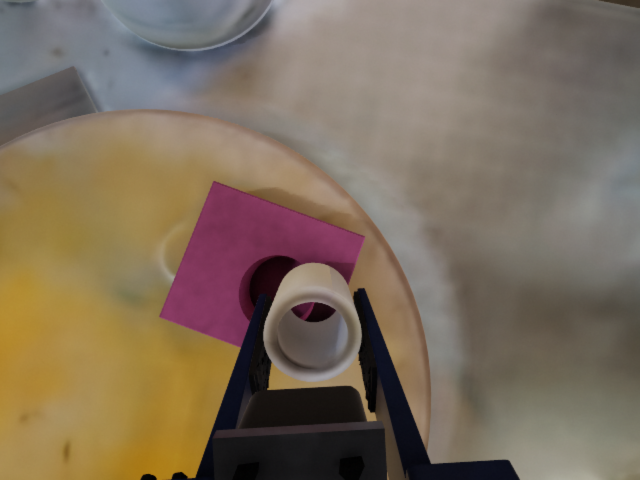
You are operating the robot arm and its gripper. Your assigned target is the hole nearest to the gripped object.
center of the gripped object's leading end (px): [313, 297]
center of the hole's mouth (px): [277, 293]
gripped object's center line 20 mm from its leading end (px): [313, 311]
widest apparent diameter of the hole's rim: 78 px
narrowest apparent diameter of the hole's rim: 76 px
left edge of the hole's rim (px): [238, 293]
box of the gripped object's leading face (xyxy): [277, 262, 349, 331]
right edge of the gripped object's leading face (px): [349, 297]
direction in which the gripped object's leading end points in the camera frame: [-0.01, -0.16, 0.99]

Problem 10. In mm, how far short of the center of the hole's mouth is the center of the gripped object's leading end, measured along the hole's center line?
Can't tell exactly when looking along the axis: roughly 0 to 11 mm. A look from the side would settle it.
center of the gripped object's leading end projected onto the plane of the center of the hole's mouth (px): [313, 296]
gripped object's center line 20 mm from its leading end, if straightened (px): [313, 302]

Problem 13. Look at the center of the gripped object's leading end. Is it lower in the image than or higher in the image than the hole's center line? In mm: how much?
lower, 2 mm

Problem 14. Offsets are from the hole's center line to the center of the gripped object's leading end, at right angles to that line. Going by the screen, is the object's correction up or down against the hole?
The correction is up on the screen.

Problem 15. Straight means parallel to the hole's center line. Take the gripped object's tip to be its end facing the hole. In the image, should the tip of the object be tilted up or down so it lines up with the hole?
down

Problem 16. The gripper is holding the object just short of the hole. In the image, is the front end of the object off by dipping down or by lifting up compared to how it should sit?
up
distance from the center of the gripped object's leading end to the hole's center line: 22 mm
